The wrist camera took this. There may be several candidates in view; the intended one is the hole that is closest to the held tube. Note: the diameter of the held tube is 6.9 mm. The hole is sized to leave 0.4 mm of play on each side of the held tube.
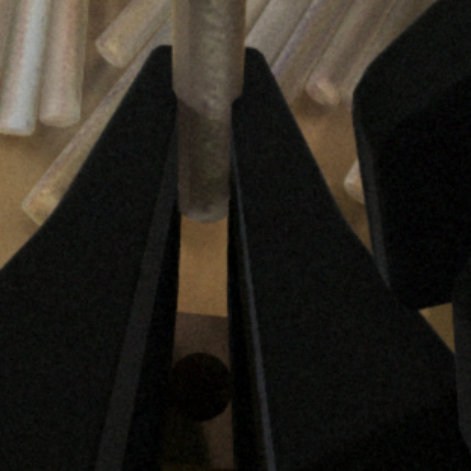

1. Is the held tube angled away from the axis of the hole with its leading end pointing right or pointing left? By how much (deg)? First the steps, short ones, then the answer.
Leading end at (206, 197)
20 mm back along its center line: (208, 55)
If it were straight, that would be at (210, 65)
The difference has a component of 2.8 px left
At about 10.62 px/mm, that's 2.8 / 10.62 = 0.3 mm
Its rear end leans asin(0.3 / 20) = 1° that way, so its leading end points right
=> right, 1 deg
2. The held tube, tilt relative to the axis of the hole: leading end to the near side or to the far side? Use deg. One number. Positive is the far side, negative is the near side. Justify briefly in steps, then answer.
Leading end at (206, 197)
20 mm back along its center line: (208, 55)
If it were straight, that would be at (210, 65)
The difference has a component of 10.3 px to the far side
At about 8.16 px/mm, that's 10.3 / 8.16 = 1.3 mm
Its rear end leans asin(1.3 / 20) = 4° that way, so its leading end points to the near side
=> -4
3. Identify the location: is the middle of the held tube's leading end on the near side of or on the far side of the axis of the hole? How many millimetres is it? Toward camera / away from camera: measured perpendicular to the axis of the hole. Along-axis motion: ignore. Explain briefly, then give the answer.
Leading end at (206, 197), hole at (200, 386)
Gap along the axis ≈ 26.4 mm
Pushed straight in, it lands at (201, 333)
Its miss has a component of 52.2 px to the far side
Scale that way ≈ 8.77 px/mm
Offset = 52.2 / 8.77 = 6.0 mm
=> far side, 6.0 mm
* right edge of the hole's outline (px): (233, 387)
